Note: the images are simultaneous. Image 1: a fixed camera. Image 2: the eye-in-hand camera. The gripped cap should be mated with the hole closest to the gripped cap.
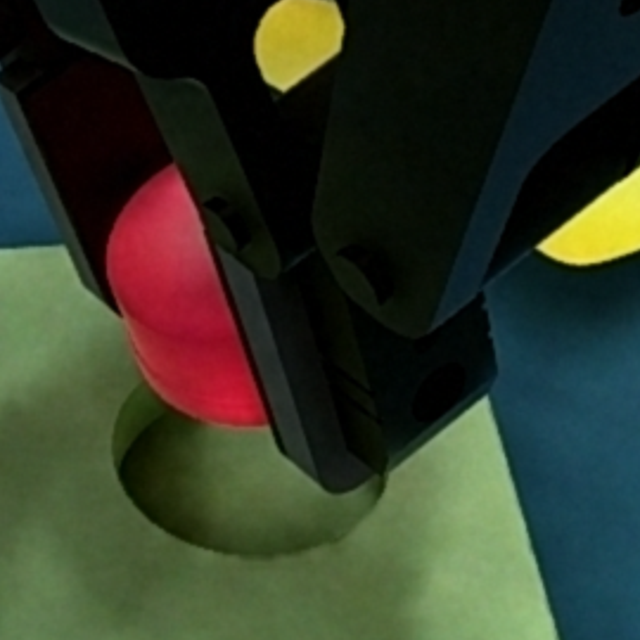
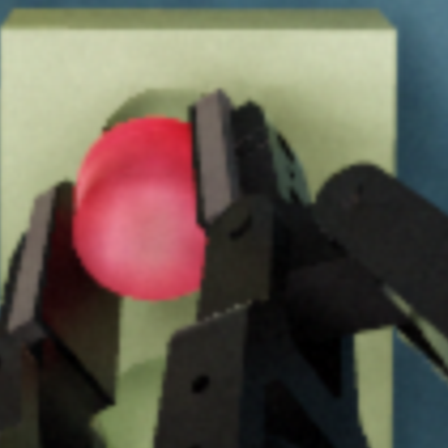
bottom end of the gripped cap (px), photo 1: [269, 318]
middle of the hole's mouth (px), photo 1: [249, 443]
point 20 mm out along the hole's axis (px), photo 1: [250, 324]
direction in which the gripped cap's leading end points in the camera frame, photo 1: [0.36, 0.68, 0.64]
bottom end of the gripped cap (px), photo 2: [154, 184]
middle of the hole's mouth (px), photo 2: [171, 160]
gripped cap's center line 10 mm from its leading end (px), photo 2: [154, 218]
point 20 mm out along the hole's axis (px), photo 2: [170, 201]
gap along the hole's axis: 17.6 mm
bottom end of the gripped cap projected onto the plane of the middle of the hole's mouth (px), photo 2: [156, 149]
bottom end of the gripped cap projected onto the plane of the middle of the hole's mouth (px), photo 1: [266, 422]
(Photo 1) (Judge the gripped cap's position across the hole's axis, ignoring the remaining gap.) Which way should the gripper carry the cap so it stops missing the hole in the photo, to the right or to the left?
It should carry it to the left.
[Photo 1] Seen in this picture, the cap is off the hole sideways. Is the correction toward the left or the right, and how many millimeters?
Toward the left, 2.0 mm
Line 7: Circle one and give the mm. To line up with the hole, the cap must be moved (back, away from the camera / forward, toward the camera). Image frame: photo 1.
Forward, toward the camera, 3.4 mm
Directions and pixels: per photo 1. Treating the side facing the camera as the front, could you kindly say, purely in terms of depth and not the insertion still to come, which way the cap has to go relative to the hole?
Toward the front
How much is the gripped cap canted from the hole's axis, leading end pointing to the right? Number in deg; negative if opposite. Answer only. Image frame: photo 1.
13
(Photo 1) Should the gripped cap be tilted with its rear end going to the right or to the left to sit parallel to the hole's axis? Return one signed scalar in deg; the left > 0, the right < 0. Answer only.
-13
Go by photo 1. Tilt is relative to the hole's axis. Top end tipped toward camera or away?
toward
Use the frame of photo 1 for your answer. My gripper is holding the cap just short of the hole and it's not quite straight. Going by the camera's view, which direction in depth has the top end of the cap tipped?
Toward the camera
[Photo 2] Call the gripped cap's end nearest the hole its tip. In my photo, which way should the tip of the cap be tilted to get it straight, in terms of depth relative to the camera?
Away from the camera
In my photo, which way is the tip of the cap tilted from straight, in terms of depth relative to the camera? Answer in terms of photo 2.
Toward the camera
